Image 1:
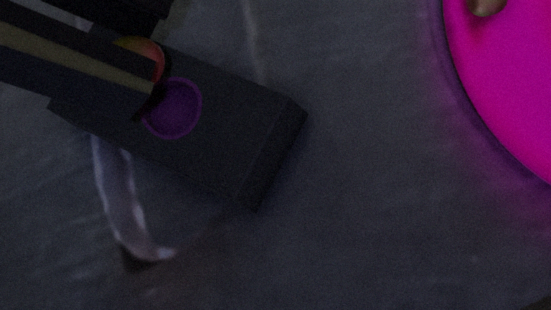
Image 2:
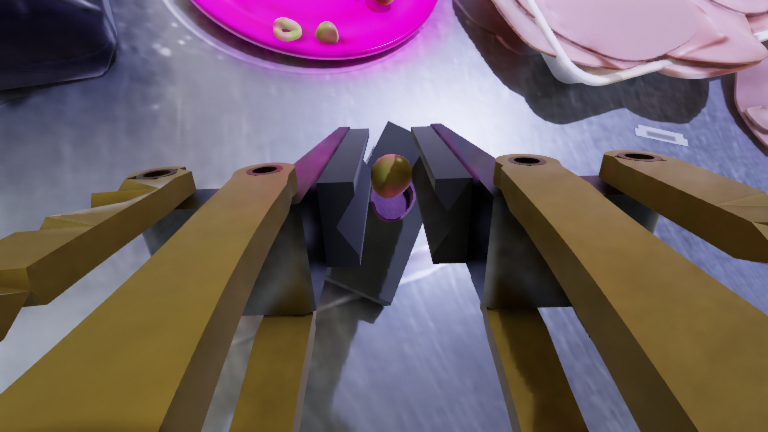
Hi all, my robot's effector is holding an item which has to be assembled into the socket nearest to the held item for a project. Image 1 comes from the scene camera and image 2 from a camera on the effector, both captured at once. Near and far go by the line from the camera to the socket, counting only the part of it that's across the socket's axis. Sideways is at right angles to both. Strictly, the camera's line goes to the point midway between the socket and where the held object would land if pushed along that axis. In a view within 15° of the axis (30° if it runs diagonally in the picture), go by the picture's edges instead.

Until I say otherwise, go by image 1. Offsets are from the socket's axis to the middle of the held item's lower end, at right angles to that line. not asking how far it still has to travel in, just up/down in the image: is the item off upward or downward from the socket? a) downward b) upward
b

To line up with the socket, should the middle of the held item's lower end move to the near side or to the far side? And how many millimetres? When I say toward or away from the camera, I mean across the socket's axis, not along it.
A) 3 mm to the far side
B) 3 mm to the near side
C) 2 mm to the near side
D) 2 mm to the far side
B

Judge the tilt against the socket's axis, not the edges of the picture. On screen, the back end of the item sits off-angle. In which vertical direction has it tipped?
Up

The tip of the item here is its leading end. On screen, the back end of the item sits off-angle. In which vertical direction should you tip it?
Down

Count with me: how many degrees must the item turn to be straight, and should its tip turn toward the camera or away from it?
8 degrees, toward the camera.
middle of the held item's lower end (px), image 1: [137, 65]
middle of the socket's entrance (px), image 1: [169, 107]
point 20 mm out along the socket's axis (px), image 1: [138, 85]
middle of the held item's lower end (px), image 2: [390, 179]
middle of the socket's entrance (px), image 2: [393, 198]
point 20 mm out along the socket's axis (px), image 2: [402, 182]
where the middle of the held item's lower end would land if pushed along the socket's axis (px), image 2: [382, 197]
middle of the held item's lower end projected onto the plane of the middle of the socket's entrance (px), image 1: [171, 91]

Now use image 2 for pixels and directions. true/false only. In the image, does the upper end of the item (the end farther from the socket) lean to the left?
true

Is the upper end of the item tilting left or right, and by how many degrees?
Left, 4 degrees
